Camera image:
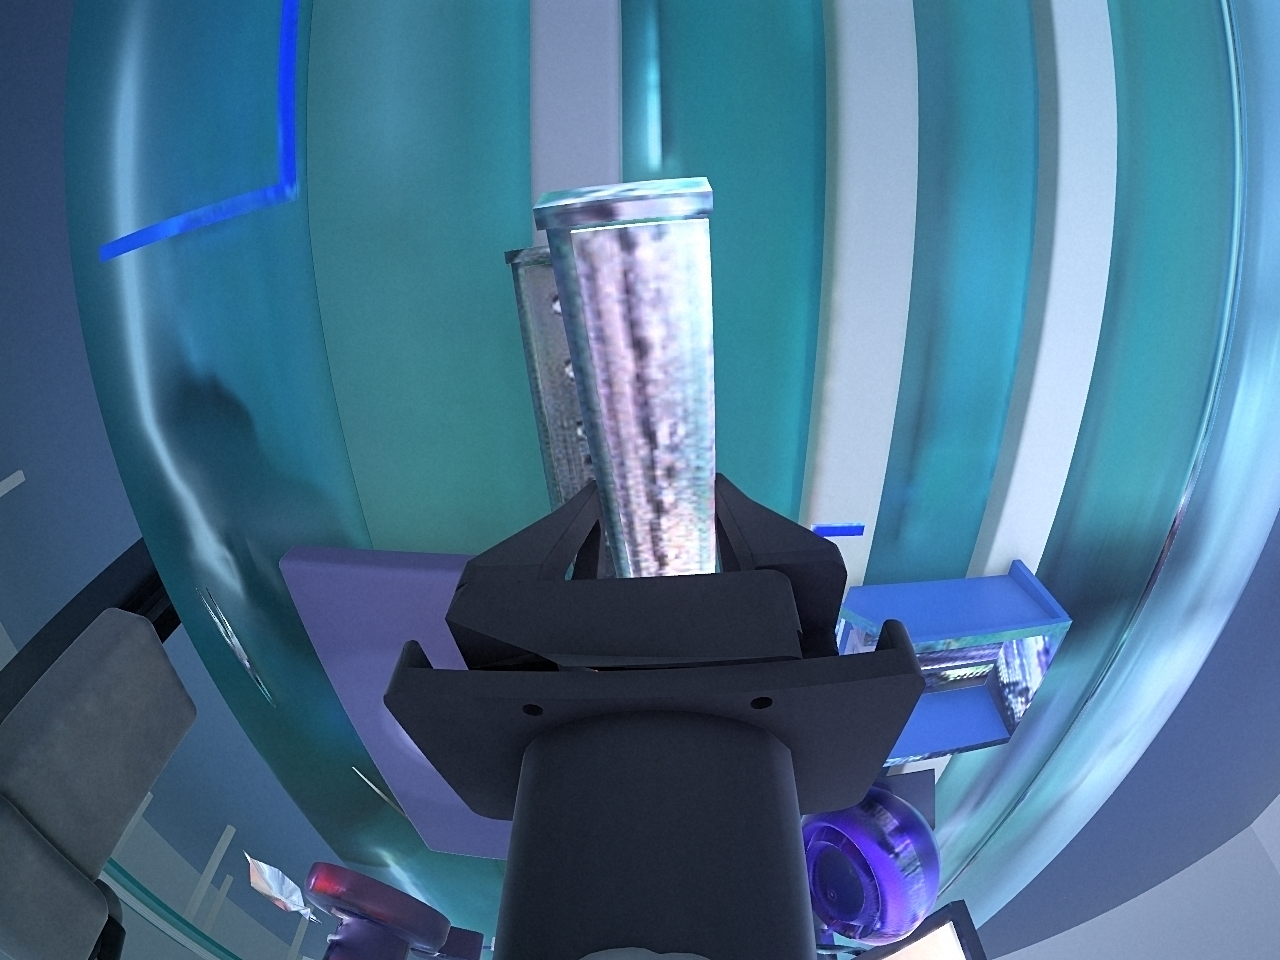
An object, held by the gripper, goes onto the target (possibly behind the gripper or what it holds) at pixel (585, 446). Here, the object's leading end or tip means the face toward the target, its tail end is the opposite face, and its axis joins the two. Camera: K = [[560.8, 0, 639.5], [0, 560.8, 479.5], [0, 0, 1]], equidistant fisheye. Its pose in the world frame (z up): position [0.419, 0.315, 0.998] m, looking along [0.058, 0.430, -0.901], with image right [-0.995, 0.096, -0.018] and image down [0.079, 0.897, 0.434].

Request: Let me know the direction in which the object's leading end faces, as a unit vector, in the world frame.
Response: [-0.02, -0.32, -0.95]
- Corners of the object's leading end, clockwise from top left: x=542, y=193, x=706, y=177, x=714, y=612, x=627, y=617
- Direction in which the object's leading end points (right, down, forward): [0.00, -0.70, 0.72]
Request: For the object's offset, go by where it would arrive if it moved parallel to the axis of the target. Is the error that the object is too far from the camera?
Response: No
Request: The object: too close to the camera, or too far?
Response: Too close
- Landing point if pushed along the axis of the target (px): x=654, y=401
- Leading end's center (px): x=655, y=465
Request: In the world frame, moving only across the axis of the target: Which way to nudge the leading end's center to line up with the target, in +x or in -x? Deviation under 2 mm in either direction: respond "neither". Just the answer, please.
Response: +x
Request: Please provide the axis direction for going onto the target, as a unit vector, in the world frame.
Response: [0.00, 0.00, -1.00]
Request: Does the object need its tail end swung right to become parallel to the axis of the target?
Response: No
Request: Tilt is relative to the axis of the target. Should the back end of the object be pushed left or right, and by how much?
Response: Left, 4°
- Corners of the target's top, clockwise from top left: x=522, y=266, x=598, y=256, x=637, y=592, x=577, y=595
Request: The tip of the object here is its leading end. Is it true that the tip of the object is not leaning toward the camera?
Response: No
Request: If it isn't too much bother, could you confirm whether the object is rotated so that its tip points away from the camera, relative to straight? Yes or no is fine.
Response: No
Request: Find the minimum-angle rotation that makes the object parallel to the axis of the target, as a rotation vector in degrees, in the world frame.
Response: [19, -1, 0]
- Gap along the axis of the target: 69.6 mm
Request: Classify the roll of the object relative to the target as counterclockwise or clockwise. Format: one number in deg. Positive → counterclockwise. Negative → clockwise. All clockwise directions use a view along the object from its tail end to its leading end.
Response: 0
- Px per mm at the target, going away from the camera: 2.0
